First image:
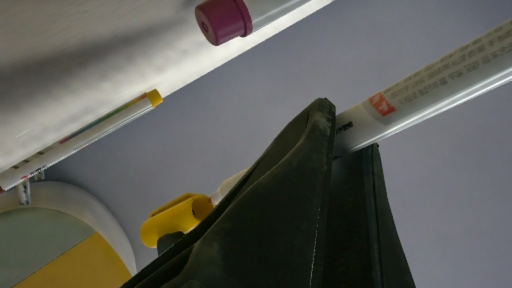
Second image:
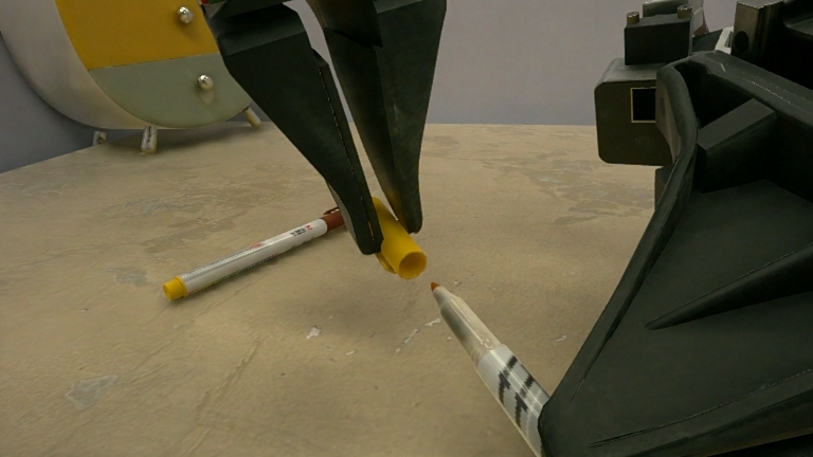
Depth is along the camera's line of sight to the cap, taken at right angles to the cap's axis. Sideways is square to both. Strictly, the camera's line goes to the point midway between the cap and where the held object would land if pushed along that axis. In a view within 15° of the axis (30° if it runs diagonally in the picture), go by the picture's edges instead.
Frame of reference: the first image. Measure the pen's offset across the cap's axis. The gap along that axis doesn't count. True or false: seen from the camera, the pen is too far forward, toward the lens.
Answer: True
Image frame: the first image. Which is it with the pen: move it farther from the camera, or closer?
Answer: Move it farther from the camera, 2.8 mm.
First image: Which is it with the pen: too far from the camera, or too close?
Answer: Too close to the camera, 2.8 mm.
